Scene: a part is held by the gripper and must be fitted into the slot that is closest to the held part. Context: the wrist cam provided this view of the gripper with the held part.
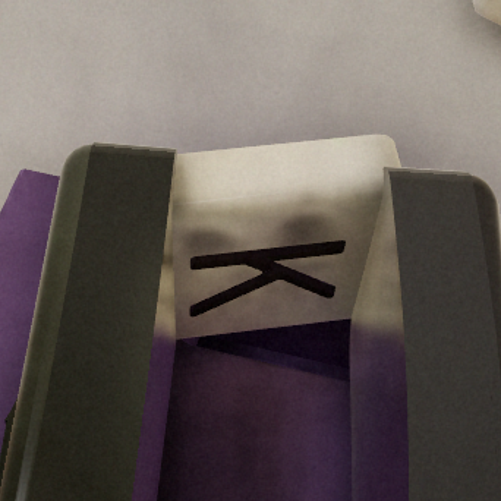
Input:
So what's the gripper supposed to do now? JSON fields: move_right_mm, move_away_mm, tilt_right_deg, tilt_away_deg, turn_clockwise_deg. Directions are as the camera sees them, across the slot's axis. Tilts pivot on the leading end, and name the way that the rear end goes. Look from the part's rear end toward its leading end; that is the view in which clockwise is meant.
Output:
{"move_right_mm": 5.4, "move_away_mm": -0.1, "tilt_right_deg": -1, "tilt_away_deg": 3, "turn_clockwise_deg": 23}

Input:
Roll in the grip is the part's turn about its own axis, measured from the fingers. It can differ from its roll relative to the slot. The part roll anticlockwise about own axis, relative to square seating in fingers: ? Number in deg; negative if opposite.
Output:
12

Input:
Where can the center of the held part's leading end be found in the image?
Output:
[252, 308]

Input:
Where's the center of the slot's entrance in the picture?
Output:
[316, 331]

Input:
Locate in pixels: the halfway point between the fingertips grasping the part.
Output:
[264, 243]

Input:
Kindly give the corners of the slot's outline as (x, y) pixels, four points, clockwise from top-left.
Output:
[199, 265], [456, 323], [443, 403], [173, 340]

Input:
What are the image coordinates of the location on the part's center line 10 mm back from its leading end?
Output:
[258, 243]

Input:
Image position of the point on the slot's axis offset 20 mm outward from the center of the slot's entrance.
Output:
[337, 181]

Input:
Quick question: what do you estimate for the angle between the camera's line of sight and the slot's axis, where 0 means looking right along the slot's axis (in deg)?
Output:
31

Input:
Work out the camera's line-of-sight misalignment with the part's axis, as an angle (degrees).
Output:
29

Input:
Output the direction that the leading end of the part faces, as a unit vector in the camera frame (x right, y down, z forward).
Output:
[-0.04, 0.54, 0.84]

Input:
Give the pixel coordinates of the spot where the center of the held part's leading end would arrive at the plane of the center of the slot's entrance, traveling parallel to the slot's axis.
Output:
[251, 324]

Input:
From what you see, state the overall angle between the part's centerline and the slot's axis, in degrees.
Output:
4
